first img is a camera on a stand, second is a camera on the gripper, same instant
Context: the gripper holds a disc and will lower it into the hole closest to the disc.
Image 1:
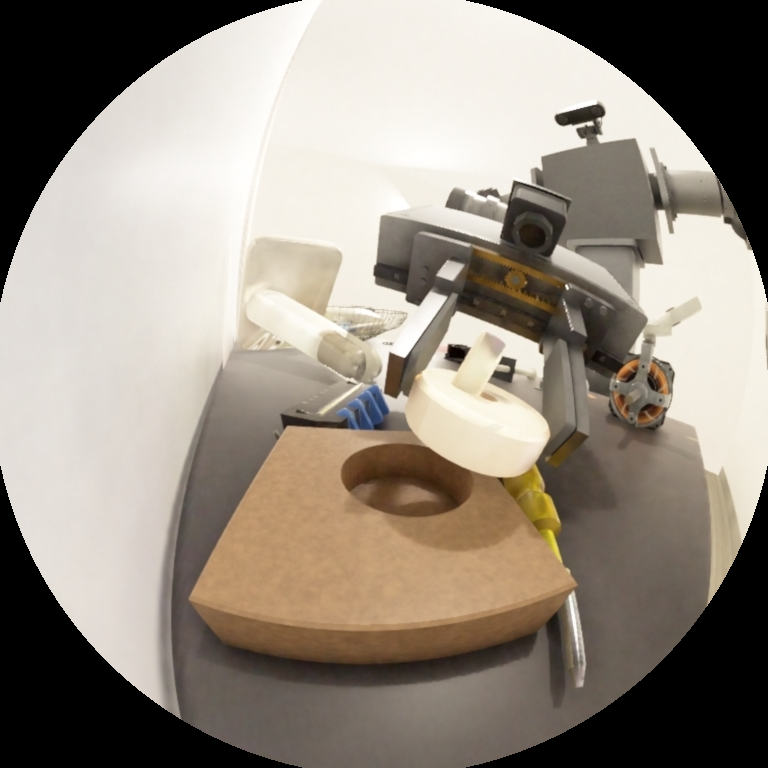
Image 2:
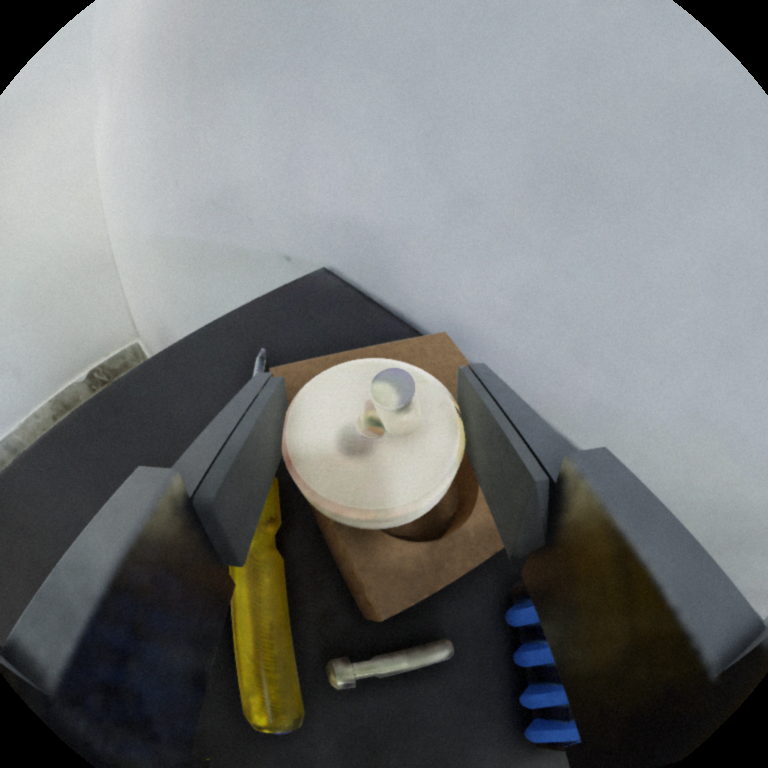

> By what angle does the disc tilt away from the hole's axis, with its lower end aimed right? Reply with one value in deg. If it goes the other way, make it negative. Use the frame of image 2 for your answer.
14
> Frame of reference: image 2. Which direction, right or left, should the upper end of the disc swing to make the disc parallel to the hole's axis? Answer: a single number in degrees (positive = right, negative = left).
14
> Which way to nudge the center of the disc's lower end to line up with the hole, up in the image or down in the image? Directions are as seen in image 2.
Up
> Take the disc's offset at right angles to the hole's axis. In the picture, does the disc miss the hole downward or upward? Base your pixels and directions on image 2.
It misses downward in the picture.
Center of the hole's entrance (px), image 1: (408, 472)
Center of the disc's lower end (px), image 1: (469, 434)
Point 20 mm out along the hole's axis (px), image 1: (415, 414)
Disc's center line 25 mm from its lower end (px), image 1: (504, 353)
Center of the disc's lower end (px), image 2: (374, 449)
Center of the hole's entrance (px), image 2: (416, 473)
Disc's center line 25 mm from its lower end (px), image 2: (369, 387)
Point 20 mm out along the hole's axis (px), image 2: (441, 442)
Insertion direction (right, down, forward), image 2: [-0.24, 0.60, 0.76]
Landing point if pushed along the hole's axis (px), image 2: (361, 474)
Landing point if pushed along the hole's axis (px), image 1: (460, 481)
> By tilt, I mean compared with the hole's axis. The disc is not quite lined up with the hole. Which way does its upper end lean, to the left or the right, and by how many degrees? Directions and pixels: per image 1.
To the right, 14°
